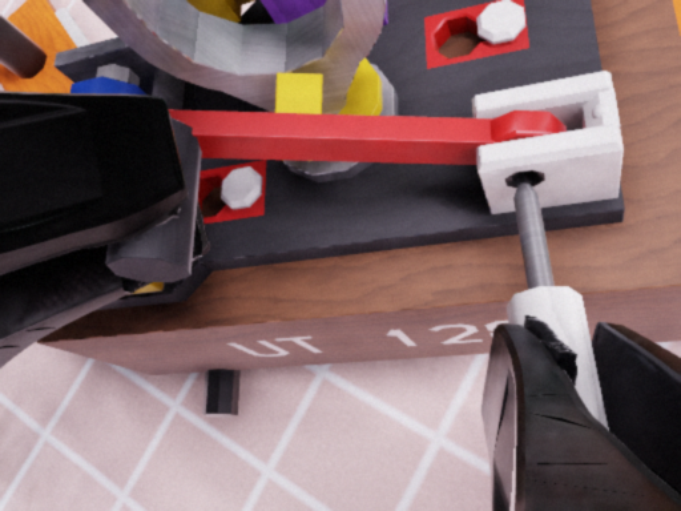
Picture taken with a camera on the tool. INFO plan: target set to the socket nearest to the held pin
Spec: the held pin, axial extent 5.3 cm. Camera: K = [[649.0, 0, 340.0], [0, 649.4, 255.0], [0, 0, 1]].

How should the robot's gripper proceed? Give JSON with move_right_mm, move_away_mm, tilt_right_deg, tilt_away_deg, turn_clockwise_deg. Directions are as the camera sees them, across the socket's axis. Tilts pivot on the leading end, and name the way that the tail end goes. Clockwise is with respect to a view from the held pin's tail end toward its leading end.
{"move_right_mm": 0.3, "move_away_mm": -0.2, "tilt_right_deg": -3, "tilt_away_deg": 6, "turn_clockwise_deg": 0}
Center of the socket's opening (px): (524, 179)
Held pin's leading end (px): (523, 185)
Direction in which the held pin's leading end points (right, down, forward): [-0.01, -0.89, 0.46]
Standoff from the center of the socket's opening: 0.13 cm
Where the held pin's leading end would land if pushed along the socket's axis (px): (523, 179)
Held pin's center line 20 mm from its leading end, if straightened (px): (533, 275)
